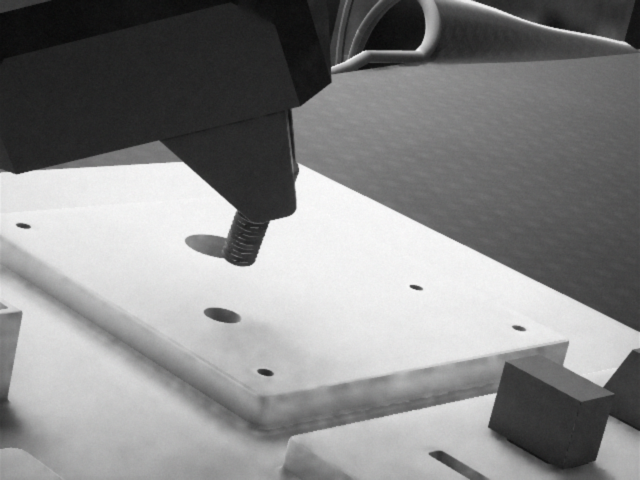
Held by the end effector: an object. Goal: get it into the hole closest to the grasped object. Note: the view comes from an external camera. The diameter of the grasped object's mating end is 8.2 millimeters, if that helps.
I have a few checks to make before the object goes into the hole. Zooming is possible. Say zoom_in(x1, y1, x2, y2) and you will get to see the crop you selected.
zoom_in(160, 170, 340, 350)
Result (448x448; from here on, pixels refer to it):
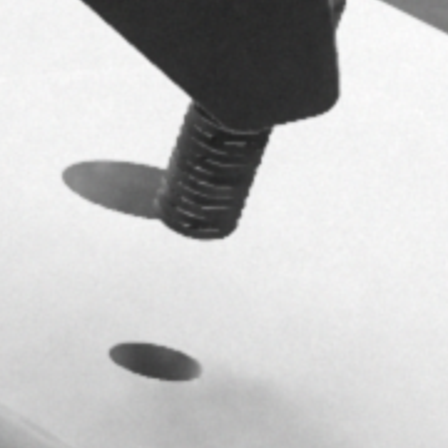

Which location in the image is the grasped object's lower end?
[194, 216]

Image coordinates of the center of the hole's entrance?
[156, 360]

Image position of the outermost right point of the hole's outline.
[202, 370]

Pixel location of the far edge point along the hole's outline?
[159, 344]

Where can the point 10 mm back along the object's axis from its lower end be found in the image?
[224, 133]

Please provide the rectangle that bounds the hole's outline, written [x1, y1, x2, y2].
[110, 341, 202, 379]

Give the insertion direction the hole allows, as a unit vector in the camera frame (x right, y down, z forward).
[-0.21, 0.93, 0.30]

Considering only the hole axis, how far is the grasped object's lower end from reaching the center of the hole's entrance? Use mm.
11.8 mm

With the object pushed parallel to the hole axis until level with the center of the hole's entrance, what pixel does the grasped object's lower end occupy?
[170, 330]

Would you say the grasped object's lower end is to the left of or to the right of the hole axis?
Right

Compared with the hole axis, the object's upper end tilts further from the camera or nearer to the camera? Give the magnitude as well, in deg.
Nearer, 15°

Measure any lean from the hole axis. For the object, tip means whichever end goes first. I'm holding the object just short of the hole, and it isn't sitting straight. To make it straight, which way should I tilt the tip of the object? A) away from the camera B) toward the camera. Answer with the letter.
B

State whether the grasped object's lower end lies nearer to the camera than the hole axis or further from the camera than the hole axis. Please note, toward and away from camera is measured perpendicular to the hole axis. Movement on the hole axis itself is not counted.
Further

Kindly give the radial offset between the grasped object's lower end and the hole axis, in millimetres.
9.0 mm
